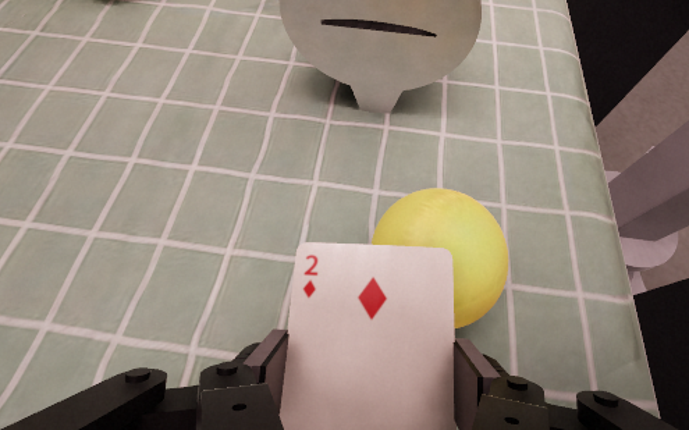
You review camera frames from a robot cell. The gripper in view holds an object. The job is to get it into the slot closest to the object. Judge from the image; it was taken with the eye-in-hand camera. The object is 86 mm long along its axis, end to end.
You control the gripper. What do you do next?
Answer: Swing the object's back end 5° to the left and 12° toward the viewer, pivoting on its leading end. Move the object 11 mm to the left. Then push it straight in.

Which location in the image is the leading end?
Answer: (374, 244)

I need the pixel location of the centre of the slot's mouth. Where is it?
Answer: (378, 26)

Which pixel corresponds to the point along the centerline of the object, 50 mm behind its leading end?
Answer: (368, 405)

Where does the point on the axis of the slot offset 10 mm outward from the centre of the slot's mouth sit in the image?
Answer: (376, 39)

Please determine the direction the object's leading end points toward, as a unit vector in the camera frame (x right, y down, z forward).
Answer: [0.04, -0.94, 0.34]

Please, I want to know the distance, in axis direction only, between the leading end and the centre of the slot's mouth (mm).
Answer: 114 mm

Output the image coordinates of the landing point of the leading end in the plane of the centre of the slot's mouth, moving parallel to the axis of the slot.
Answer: (399, 31)
